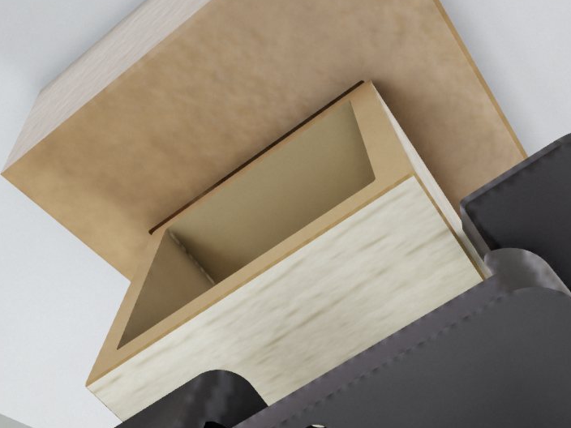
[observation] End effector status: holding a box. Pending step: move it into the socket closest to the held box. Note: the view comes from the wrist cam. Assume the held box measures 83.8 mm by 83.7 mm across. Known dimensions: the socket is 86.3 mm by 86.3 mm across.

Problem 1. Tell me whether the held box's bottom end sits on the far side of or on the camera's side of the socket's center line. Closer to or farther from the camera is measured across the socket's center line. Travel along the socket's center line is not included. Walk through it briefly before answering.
Leading end at (330, 258), socket at (324, 245)
Gap along the axis ≈ 13.0 mm
Pushed straight in, it lands at (325, 235)
Its miss has a component of 9.0 px towards the camera
Scale that way ≈ 2.29 px/mm
Offset = 9.0 / 2.29 = 3.9 mm
Answer: Camera's side
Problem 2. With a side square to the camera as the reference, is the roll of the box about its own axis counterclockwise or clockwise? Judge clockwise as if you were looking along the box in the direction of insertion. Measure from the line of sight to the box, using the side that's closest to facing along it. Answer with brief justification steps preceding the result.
Across its leading end, its midline runs from (231, 321) to (440, 188)
Square to the camera, that would run from (206, 273) to (457, 243)
So it's rolled about 28° counterclockwise
Answer: Counterclockwise
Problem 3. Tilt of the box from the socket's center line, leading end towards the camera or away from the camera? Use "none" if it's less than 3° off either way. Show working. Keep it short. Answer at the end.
If it were straight, the box would be seen about 38° from end-on
It's seen about 26° from end-on
Its tail end leans 38 - 26 = 12° towards the camera, so its leading end points away from the camera
Answer: Away
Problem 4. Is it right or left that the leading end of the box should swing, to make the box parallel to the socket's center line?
Left
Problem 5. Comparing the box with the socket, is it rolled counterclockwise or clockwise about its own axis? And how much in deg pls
Clockwise, 1°
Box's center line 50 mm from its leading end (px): (340, 340)
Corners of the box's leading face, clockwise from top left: (152, 232), (369, 78), (502, 284), (300, 399)
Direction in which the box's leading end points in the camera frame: [0.00, -0.47, 0.88]
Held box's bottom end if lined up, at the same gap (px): (329, 268)
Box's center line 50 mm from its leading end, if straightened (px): (353, 368)
